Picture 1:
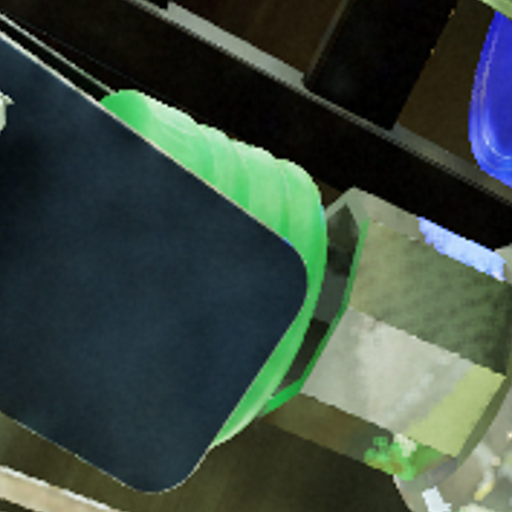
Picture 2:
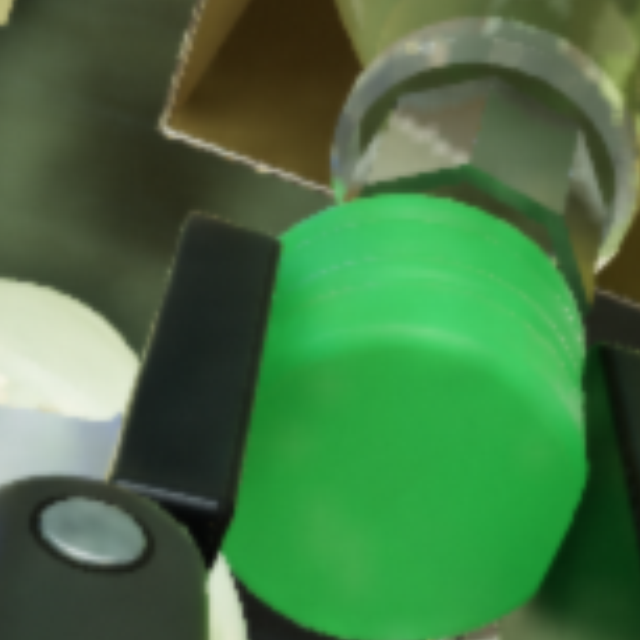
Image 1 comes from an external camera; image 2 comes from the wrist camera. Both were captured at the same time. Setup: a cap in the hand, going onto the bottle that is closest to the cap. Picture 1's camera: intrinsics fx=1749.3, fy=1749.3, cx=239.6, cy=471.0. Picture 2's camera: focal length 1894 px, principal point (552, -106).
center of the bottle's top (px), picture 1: (305, 302)
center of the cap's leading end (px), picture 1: (250, 317)
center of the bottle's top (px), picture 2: (452, 286)
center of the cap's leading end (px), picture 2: (407, 336)
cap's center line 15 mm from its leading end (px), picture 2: (395, 468)
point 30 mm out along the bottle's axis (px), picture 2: (378, 558)
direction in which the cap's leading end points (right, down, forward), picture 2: [-0.02, -0.37, 0.93]
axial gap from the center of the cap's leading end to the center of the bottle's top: 3 mm
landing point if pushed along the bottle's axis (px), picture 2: (414, 312)
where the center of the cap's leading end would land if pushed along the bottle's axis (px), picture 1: (283, 332)
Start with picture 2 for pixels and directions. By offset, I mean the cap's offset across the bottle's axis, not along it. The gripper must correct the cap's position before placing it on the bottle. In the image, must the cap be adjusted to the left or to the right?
To the right
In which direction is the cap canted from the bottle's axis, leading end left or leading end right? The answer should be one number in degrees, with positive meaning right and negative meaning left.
-7
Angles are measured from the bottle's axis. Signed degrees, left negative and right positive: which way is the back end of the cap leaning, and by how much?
+7°
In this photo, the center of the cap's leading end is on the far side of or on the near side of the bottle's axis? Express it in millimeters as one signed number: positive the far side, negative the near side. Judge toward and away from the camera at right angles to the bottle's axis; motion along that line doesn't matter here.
3
